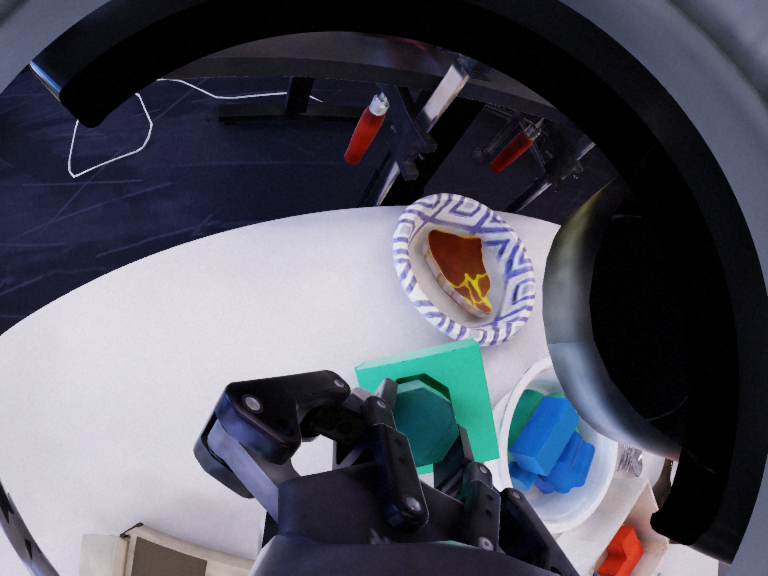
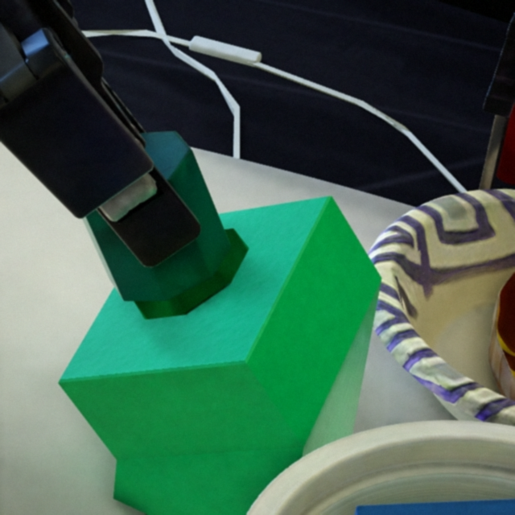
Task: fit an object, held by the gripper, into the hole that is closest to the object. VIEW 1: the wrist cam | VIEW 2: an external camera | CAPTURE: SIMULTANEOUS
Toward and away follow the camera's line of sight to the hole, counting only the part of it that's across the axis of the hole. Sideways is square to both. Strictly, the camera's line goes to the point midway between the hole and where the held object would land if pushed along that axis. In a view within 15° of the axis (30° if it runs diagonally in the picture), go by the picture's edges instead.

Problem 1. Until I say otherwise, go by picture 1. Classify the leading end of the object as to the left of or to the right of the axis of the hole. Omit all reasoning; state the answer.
Left
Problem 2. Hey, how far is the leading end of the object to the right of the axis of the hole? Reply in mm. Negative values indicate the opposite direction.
-3
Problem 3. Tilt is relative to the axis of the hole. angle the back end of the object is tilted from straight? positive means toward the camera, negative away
+8°
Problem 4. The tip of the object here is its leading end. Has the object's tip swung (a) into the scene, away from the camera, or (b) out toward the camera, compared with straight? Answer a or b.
a
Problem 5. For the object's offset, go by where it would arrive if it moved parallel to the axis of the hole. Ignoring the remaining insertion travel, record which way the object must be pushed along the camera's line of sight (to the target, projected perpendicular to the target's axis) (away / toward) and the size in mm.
Toward, 3 mm
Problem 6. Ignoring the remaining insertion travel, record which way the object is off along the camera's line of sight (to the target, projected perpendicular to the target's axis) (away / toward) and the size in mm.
Away, 3 mm
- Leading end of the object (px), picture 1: [412, 414]
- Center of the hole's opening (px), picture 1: [417, 407]
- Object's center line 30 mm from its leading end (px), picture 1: [415, 425]
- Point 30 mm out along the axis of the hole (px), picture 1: [415, 424]
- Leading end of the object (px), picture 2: [170, 264]
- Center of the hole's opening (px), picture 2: [189, 273]
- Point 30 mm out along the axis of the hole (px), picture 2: [143, 205]
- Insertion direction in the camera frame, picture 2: [0.47, 0.72, 0.51]
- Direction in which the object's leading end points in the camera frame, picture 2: [0.31, 0.79, 0.52]
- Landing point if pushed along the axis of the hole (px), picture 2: [179, 277]
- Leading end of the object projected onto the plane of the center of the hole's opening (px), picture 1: [412, 411]
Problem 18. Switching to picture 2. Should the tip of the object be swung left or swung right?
It should be swung right.
